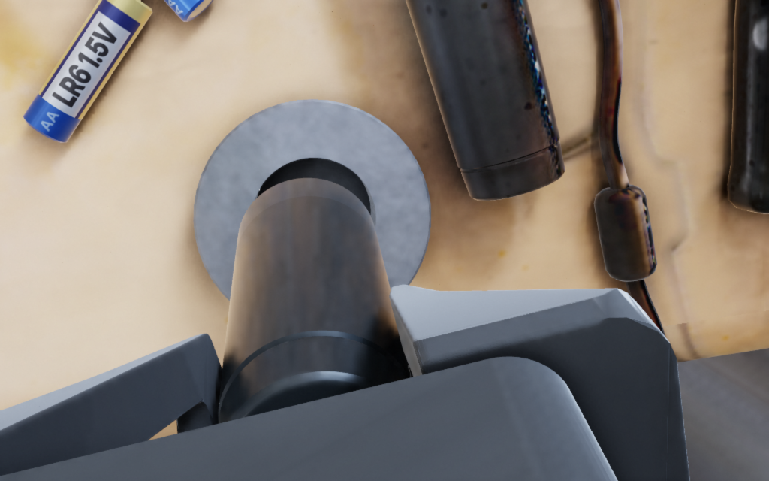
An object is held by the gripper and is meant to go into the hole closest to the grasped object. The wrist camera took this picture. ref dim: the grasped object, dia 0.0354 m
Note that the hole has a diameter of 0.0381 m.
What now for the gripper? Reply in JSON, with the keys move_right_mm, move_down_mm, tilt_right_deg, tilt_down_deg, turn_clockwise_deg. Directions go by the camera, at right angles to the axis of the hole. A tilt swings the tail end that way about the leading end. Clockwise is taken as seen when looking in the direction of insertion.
{"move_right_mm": 2.3, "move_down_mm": -0.5, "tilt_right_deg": -1, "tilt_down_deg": -13, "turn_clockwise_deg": 0}
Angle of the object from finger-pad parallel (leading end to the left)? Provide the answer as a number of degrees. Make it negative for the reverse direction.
+3
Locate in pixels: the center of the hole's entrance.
[314, 220]
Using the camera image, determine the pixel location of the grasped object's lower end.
[307, 242]
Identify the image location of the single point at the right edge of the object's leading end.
[376, 241]
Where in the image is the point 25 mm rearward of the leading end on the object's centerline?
[310, 285]
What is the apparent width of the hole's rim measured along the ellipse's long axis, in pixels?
125
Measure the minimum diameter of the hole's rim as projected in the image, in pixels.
122
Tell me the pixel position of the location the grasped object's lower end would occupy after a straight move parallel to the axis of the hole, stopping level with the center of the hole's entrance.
[306, 221]
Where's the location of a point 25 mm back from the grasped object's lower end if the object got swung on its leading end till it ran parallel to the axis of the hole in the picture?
[308, 261]
